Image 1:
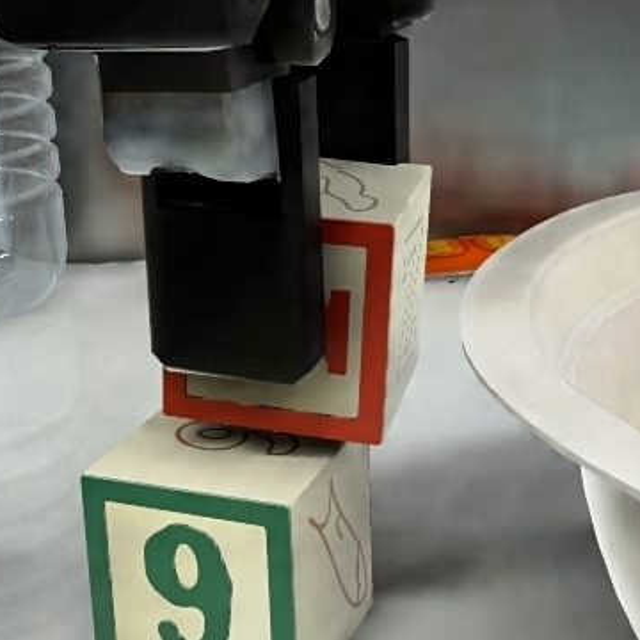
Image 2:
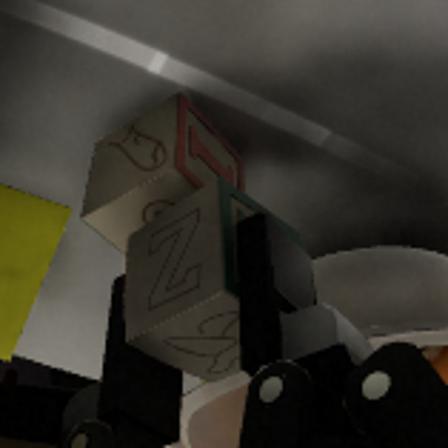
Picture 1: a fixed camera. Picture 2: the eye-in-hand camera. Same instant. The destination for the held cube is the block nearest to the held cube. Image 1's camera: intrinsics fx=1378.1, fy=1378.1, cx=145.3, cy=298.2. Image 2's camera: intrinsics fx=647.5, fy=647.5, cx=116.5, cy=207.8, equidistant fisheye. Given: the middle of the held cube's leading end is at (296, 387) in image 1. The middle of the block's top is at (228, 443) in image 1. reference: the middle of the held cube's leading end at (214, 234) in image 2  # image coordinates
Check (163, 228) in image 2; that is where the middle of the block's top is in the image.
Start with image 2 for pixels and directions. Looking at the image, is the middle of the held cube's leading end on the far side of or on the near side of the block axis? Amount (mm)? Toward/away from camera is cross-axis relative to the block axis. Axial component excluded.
3.1 mm to the near side

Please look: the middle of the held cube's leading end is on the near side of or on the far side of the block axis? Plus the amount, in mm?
3.1 mm to the near side

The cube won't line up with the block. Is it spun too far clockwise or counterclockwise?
It's spun 8° too far counterclockwise.

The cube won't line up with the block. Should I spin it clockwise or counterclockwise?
Spin it 8° clockwise.

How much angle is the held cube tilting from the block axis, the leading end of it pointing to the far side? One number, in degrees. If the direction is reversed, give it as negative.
-4

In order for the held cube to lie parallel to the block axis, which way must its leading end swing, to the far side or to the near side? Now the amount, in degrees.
4° to the far side

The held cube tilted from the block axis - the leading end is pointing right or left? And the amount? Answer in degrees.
2° left

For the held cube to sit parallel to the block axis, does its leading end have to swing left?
no
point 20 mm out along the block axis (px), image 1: (221, 302)
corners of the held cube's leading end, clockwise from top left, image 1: (224, 337), (419, 361), (382, 447), (161, 416)
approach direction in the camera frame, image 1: [0.07, 0.95, 0.29]
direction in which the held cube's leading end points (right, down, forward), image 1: [0.00, 0.94, 0.34]
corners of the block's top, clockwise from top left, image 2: (78, 218), (175, 165), (248, 237), (153, 279)
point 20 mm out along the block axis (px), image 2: (158, 292)
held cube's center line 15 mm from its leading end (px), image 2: (216, 287)
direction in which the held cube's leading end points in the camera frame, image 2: [0.06, -0.77, 0.64]
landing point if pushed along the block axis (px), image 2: (214, 221)
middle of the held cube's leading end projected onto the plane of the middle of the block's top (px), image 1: (297, 416)

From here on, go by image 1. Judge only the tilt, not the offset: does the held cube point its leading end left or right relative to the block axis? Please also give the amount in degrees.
4° left
